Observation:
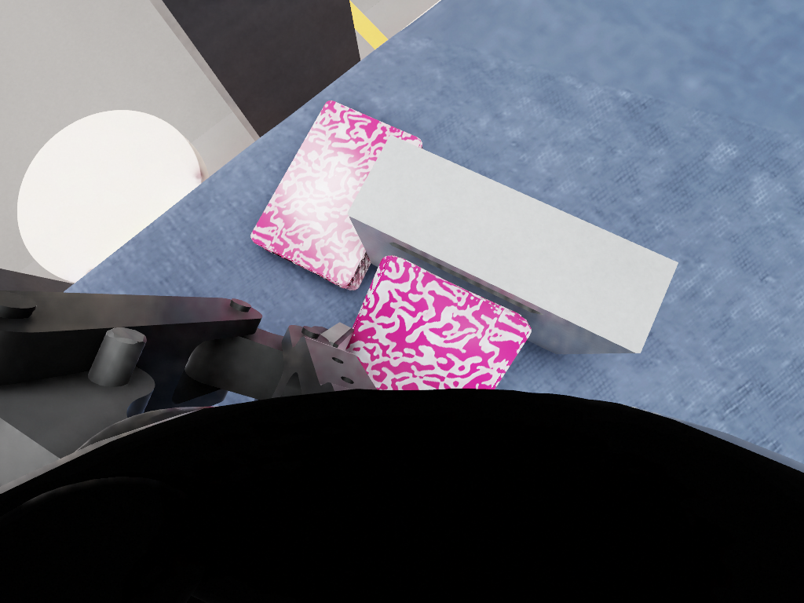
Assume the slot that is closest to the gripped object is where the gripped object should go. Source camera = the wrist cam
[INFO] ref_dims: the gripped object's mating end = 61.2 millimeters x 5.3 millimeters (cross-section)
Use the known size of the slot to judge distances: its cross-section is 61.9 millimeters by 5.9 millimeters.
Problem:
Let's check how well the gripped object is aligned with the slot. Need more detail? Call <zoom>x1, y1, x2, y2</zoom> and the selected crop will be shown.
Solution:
<zoom>350, 170, 640, 460</zoom>
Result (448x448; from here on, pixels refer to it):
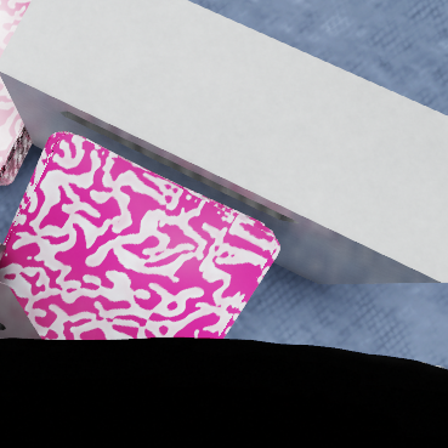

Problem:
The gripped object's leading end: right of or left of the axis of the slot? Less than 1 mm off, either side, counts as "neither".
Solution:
neither

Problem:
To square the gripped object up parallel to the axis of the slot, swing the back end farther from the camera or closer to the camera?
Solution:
closer

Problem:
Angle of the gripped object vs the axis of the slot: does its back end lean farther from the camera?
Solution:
yes

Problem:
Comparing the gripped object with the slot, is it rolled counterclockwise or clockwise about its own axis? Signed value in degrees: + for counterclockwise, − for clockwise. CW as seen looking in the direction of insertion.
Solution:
-7

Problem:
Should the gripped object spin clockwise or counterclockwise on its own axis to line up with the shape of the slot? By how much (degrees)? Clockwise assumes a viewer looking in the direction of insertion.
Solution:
counterclockwise, 7 degrees

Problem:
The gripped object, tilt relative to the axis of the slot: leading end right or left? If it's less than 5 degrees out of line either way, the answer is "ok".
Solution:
ok

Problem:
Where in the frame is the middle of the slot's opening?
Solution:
(174, 166)

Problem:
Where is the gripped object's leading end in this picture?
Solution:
(171, 178)

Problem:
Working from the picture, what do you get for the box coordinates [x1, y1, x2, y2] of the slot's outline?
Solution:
[60, 111, 299, 223]

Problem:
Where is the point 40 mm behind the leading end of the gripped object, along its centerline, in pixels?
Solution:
(98, 315)

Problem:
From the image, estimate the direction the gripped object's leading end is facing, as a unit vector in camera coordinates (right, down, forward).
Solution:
[0.42, -0.87, -0.25]

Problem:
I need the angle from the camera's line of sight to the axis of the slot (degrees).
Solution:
76 degrees

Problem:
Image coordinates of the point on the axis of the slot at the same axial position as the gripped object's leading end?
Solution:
(169, 176)

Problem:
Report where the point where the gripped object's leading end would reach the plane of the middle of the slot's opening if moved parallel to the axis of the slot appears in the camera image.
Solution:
(176, 167)
